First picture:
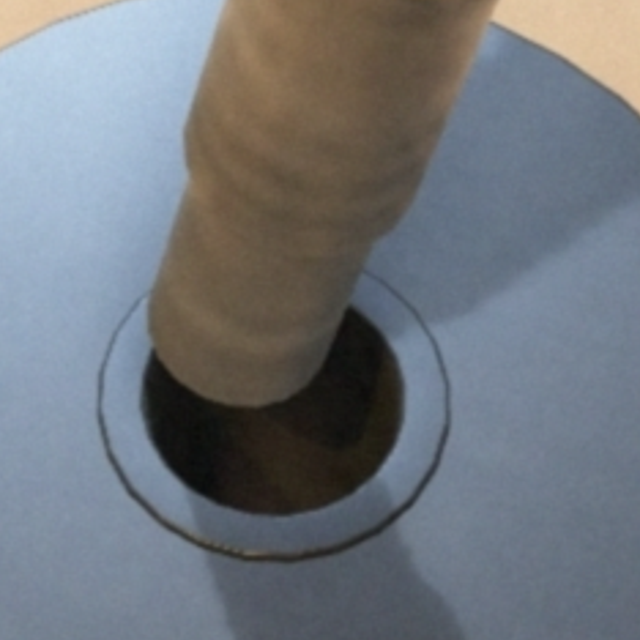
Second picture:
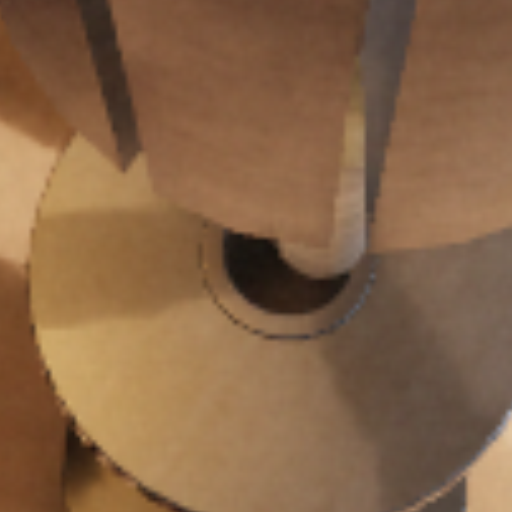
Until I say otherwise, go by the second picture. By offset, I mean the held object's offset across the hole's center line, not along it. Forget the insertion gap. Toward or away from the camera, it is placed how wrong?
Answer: Too far away from the camera
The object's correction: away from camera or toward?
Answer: Toward the camera.
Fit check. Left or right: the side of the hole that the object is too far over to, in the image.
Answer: Right
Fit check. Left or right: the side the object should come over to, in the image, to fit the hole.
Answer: Left
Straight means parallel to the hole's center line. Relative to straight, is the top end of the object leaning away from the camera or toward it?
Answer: It leans 11 degrees toward the camera.
